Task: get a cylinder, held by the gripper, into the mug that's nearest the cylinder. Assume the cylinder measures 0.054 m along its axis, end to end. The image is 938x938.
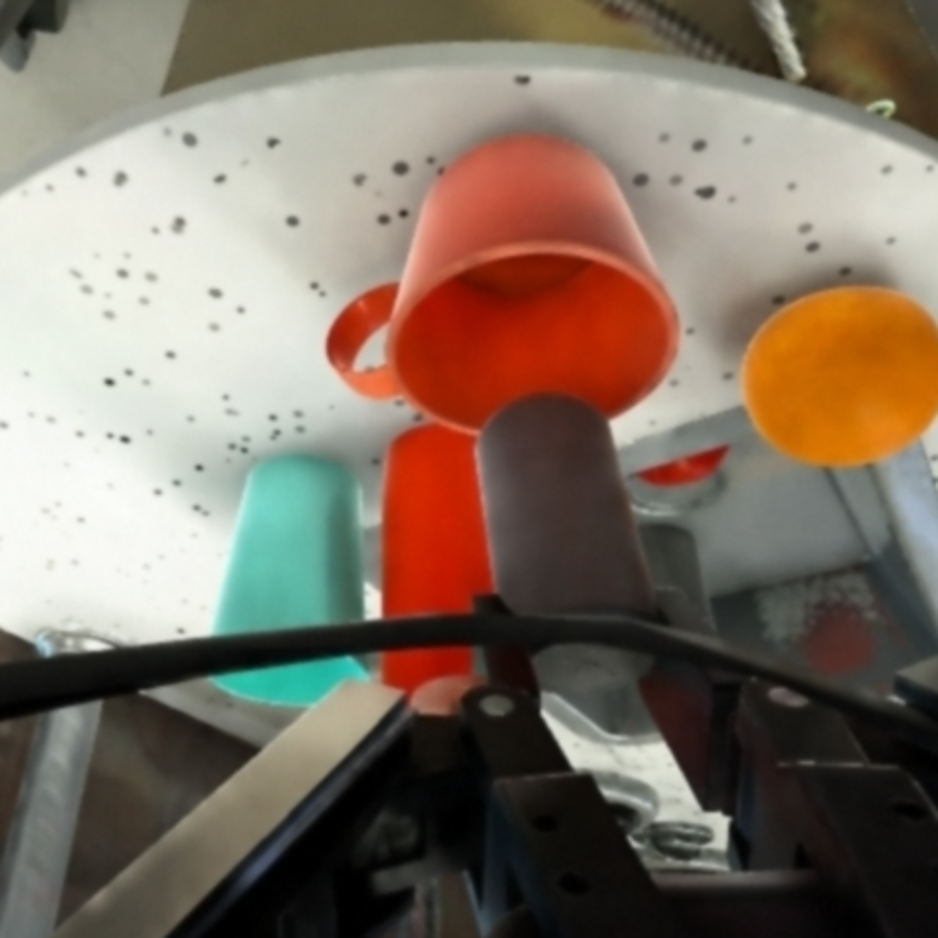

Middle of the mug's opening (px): [528, 355]
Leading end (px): [539, 429]
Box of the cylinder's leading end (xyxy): [479, 388, 600, 467]
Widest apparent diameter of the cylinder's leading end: 122 px
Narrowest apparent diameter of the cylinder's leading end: 77 px
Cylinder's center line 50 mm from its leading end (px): [582, 645]
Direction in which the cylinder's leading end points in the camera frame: [-0.02, -0.79, 0.61]
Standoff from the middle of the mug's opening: 9.6 mm
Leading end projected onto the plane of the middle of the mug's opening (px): [537, 394]
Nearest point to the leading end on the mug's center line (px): [530, 391]
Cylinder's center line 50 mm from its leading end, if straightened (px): [555, 653]

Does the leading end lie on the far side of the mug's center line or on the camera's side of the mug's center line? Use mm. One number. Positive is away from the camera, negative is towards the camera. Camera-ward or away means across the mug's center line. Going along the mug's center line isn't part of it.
+12.4

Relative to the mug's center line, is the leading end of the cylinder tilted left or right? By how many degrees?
Left, 5.3°

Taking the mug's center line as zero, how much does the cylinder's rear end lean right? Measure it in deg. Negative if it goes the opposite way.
+5.3

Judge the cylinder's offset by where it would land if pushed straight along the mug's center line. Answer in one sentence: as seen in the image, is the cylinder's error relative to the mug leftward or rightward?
Its error is rightward.

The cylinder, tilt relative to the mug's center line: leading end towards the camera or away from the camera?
Away
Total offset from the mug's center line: 12.5 mm
